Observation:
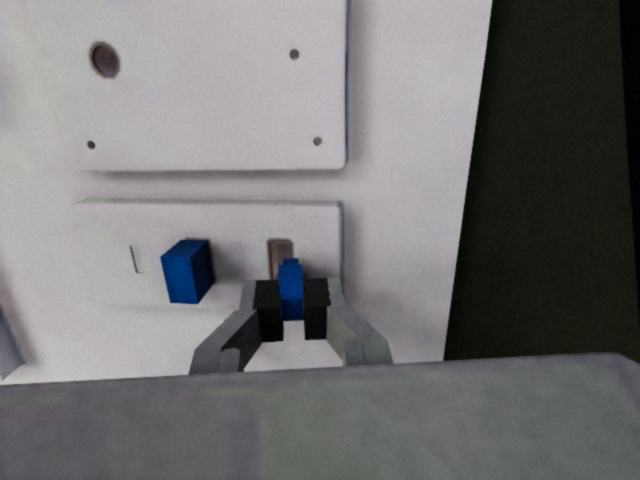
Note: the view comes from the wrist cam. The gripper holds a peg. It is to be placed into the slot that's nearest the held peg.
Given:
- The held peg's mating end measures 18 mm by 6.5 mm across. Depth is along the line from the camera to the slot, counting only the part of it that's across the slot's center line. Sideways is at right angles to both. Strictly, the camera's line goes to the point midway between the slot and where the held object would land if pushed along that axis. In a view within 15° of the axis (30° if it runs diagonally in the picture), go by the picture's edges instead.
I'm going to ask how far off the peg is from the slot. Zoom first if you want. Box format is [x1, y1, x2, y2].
[250, 220, 360, 330]
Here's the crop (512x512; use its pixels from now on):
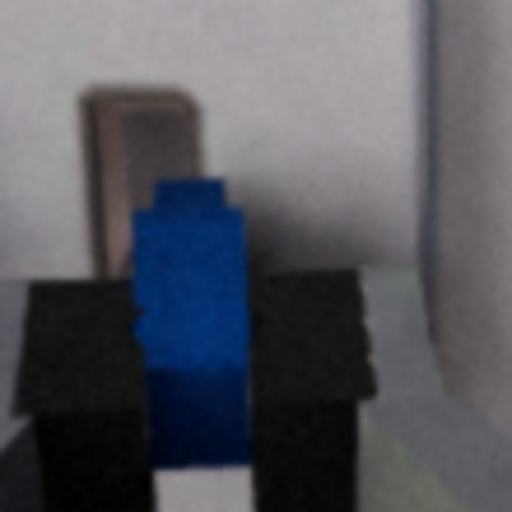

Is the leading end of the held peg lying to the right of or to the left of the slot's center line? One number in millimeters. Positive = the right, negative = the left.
6.5

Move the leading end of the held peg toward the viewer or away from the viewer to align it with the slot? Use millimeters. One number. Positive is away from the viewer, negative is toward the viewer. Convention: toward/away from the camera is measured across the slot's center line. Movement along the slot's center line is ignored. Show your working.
Leading end at [195, 265], slot at [144, 202]
Gap along the axis ≈ 2.1 mm
Pushed straight in, it lands at [199, 254]
Its miss has a component of 28.1 px away from the viewer
Scale that way ≈ 9.46 px/mm
Offset = 28.1 / 9.46 = 3.0 mm
Answer: -3.0

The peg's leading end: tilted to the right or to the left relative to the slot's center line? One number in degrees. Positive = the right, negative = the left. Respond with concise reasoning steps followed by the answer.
Leading end at [195, 265]
20 mm back along its center line: [195, 382]
If it were straight, that would be at [152, 383]
The difference has a component of 39.5 px to the right
At about 12.32 px/mm, that's 39.5 / 12.32 = 3.2 mm
Its tail end leans asin(3.2 / 20) = 9° that way, so its leading end points to the left
Answer: -9

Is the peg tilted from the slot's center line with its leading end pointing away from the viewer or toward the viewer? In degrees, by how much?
Away, 4°

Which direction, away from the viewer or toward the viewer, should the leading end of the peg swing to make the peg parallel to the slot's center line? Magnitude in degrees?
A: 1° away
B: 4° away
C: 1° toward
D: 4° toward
D

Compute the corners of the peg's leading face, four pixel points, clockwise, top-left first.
[154, 179], [225, 175], [234, 347], [166, 351]

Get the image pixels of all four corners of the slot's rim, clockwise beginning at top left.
[89, 100], [183, 102], [195, 299], [106, 297]

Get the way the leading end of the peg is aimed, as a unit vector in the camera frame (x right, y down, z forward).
[-0.07, -0.38, 0.92]

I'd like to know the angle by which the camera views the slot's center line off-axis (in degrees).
29°
